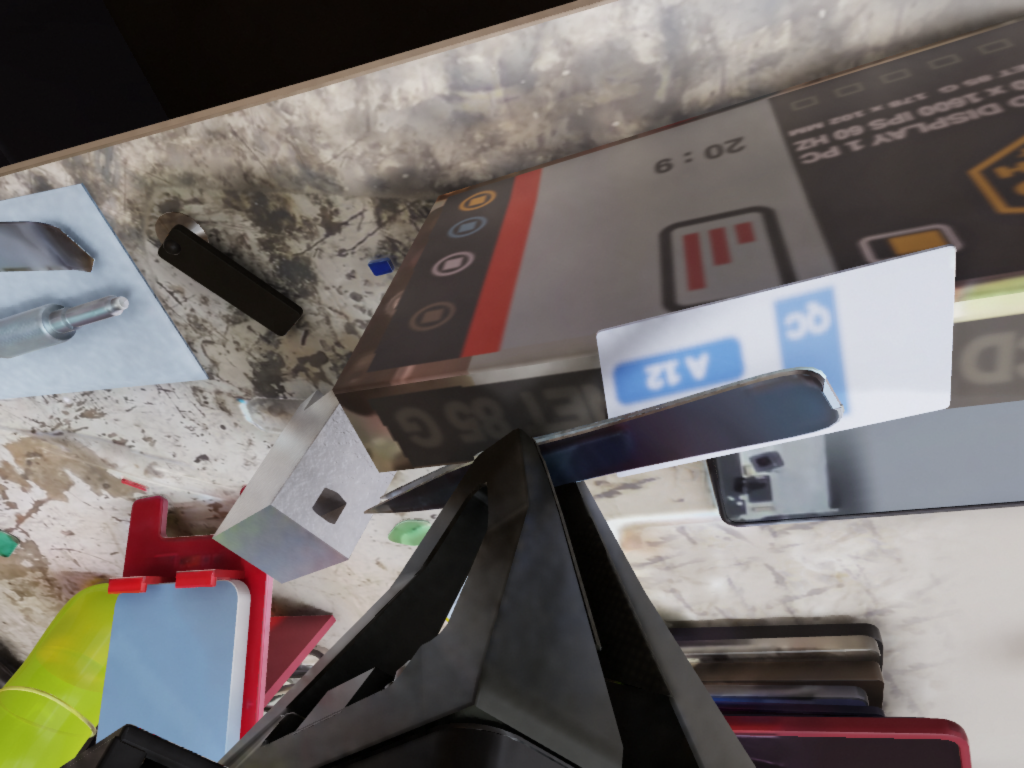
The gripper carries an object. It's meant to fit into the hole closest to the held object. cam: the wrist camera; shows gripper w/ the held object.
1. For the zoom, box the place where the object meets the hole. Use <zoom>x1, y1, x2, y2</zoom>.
<zoom>260, 420, 440, 600</zoom>
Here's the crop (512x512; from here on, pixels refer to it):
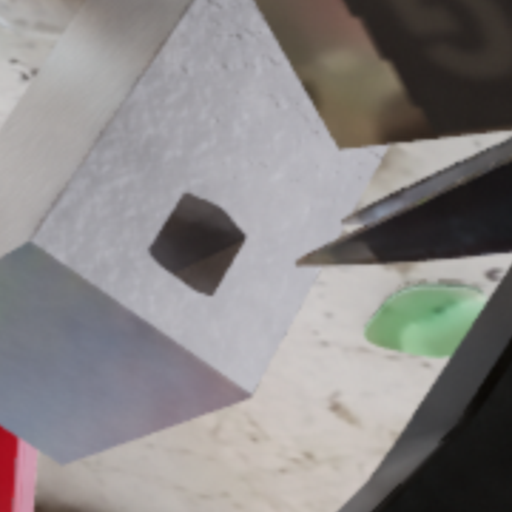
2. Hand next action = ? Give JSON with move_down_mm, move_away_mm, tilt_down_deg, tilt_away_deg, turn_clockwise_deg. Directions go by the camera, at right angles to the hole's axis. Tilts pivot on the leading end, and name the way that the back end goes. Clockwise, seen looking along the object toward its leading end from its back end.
{"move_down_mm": -5.8, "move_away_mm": -3.3, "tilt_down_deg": -4, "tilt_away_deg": 7, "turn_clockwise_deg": -16}
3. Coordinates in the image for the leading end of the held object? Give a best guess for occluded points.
[321, 242]
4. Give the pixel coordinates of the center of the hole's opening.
[199, 242]
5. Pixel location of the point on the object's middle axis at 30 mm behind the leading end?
[454, 209]
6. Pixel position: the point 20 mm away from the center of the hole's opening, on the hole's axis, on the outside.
[284, 200]
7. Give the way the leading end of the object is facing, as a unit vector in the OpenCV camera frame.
[-0.59, 0.25, 0.77]
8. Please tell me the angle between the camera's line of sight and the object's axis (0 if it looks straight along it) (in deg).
25.5 degrees
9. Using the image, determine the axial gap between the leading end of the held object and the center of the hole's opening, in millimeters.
17.8 mm
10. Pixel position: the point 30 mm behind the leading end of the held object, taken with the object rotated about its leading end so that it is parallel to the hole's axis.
[473, 173]
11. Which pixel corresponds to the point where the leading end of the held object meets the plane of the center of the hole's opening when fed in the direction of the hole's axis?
[244, 276]
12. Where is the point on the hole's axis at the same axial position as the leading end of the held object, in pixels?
[274, 205]
